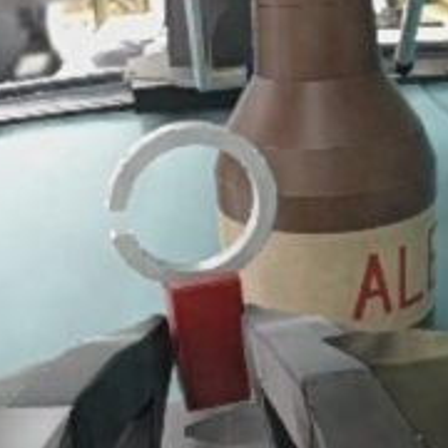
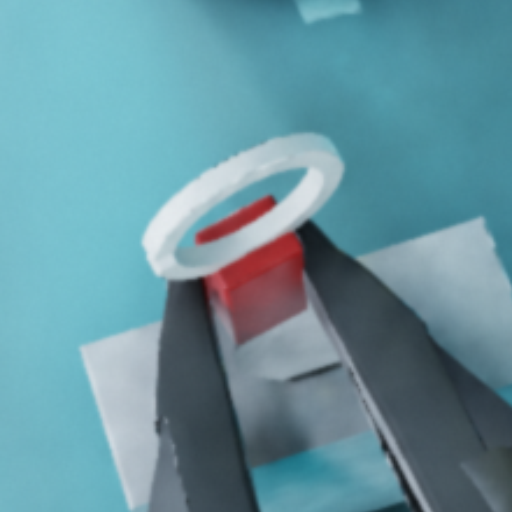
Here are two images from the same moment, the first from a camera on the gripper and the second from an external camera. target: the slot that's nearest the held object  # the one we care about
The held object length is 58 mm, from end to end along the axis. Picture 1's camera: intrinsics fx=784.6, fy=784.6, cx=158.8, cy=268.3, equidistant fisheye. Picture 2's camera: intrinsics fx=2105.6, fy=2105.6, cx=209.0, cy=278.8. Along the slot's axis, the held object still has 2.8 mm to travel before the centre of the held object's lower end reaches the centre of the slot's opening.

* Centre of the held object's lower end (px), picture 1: (215, 394)
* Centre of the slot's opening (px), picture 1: (255, 425)
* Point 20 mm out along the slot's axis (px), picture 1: (249, 339)
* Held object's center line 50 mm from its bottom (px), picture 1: (186, 165)
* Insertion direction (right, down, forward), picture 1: [0.12, 0.91, 0.40]
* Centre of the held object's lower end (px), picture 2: (258, 301)
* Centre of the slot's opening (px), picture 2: (320, 336)
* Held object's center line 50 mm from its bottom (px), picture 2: (240, 187)
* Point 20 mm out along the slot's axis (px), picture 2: (317, 294)
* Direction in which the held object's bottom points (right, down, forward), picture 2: [0.07, 0.33, 0.94]
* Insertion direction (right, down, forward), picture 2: [0.07, 0.35, 0.93]
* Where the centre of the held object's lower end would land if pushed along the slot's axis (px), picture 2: (259, 307)
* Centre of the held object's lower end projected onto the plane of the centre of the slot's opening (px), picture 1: (216, 406)
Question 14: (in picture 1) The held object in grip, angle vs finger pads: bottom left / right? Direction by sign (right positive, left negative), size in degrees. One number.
0
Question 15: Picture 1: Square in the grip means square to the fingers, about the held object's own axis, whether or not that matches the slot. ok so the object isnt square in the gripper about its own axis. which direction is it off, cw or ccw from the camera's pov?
ccw
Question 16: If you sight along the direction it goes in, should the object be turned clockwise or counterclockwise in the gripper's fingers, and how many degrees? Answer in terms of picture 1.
Clockwise, 9 degrees
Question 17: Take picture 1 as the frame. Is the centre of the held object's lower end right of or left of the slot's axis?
Left
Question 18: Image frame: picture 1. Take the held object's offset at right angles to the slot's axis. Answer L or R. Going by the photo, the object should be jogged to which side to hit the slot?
R
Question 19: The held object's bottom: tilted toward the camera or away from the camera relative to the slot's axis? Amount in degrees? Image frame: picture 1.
Away, 1°
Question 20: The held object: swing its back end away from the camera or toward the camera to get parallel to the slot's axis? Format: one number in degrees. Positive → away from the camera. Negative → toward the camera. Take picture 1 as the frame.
1
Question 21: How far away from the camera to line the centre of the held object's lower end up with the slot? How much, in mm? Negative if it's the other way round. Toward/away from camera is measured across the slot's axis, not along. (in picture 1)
-8.2
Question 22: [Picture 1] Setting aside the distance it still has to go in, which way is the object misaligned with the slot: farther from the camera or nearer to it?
Farther
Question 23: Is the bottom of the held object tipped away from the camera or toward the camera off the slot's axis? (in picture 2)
Away
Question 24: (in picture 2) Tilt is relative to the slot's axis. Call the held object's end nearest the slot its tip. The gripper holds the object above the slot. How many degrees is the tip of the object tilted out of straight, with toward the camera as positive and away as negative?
-2°
